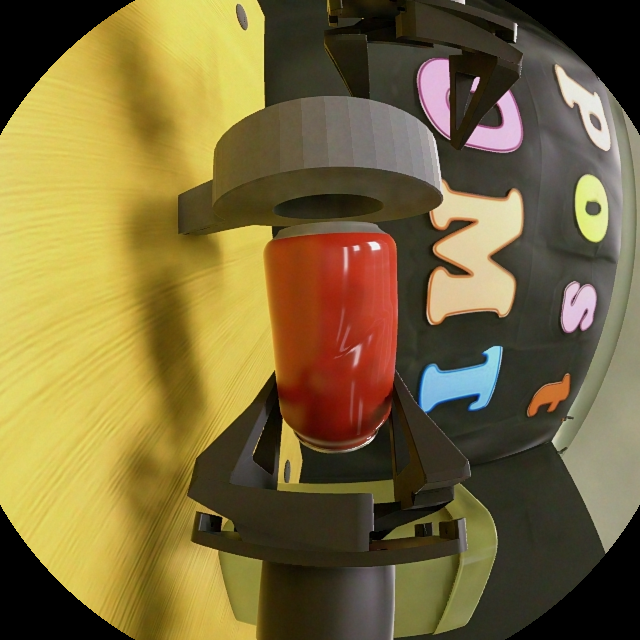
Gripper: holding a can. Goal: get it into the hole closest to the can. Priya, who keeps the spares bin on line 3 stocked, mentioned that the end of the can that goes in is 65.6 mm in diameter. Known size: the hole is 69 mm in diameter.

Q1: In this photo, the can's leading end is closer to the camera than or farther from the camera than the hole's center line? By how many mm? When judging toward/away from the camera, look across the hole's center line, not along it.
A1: Unclear from this view: somewhere between 39 mm closer and 26 mm closer. A closer look or another angle would help.
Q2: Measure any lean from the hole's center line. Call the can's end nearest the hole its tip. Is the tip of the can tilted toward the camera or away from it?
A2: toward
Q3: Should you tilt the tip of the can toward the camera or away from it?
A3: away
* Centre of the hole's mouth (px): (328, 208)
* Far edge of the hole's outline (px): (328, 218)
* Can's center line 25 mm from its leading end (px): (330, 276)
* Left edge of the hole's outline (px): (273, 213)
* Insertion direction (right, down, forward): [-0.05, -0.98, -0.21]
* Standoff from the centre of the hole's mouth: 17 mm
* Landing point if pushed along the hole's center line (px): (326, 194)
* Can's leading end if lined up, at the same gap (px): (329, 234)
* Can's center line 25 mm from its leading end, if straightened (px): (330, 276)
